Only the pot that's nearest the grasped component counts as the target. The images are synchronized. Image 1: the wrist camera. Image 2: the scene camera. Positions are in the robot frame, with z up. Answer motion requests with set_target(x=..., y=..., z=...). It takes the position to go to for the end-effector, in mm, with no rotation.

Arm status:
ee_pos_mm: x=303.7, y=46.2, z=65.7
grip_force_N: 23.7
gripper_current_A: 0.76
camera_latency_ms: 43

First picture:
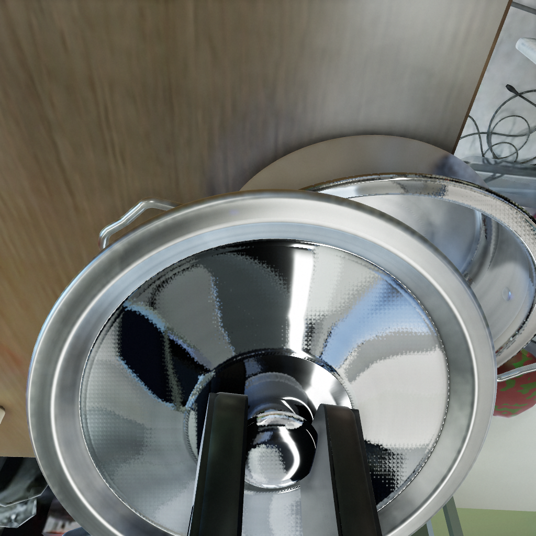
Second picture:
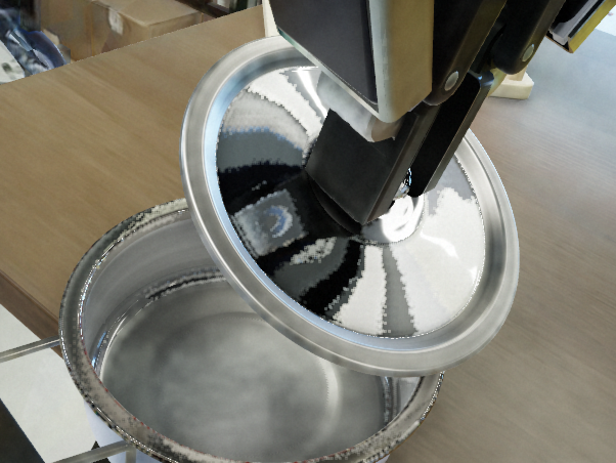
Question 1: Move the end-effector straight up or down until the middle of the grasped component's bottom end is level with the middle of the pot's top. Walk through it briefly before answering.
Now at x=303.7, y=46.2, z=65.7
Move by x=0.0, y=0.0, z=-29.8
x: 303.7 + 0.0 = 303.7
y: 46.2 + 0.0 = 46.2
z: 65.7 - 29.8 = 35.9
=> set_target(x=303.7, y=46.2, z=35.9)
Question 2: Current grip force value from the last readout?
23.7 N
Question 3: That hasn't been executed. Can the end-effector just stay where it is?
set_target(x=303.7, y=46.2, z=65.7)
